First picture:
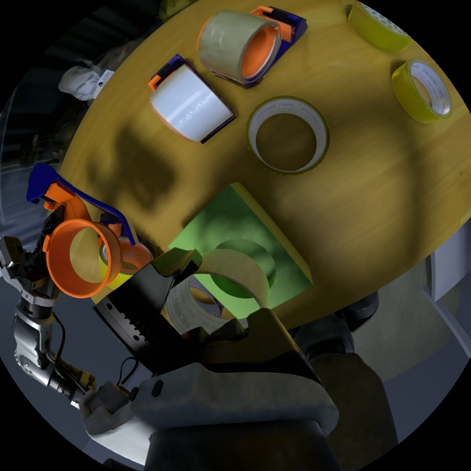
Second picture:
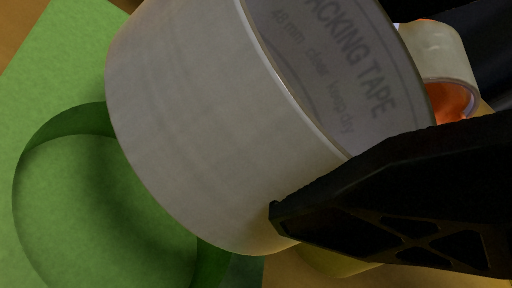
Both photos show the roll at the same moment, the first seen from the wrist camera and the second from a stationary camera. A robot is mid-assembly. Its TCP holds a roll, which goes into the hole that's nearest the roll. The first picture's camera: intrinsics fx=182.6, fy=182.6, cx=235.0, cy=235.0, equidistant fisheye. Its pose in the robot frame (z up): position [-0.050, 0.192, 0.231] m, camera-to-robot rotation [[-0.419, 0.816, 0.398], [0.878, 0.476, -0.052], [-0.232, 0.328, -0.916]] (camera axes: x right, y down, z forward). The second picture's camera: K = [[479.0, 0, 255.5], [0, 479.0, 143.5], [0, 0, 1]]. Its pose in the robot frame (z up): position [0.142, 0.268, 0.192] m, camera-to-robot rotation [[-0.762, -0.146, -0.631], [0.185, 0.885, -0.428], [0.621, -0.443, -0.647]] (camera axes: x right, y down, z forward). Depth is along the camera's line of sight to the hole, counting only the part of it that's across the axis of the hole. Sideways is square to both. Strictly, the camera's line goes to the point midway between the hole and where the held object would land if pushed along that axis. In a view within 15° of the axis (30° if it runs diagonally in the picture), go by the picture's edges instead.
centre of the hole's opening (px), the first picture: (241, 271)
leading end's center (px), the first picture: (226, 288)
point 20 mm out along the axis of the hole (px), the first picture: (237, 280)
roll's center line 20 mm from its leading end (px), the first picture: (220, 300)
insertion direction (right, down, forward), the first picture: [0.23, -0.33, 0.92]
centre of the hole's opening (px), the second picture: (139, 203)
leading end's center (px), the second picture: (227, 123)
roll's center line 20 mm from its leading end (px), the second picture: (275, 90)
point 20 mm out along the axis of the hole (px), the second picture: (168, 181)
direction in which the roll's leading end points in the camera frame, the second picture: [-0.69, 0.43, 0.58]
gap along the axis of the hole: 48 mm
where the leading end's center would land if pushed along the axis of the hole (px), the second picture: (150, 185)
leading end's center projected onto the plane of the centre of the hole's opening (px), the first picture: (237, 265)
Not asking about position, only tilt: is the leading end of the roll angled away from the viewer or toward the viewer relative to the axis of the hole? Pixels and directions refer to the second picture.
toward
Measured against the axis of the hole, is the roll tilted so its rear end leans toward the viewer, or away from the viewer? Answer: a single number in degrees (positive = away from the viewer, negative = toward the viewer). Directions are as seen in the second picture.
+4
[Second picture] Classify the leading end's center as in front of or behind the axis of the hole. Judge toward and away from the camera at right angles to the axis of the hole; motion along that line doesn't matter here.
behind
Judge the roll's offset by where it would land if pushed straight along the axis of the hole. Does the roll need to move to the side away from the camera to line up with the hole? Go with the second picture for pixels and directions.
No
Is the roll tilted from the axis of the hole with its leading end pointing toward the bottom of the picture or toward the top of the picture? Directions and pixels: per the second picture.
up
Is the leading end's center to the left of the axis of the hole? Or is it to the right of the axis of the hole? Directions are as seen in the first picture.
left
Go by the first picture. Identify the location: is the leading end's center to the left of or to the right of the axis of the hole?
left
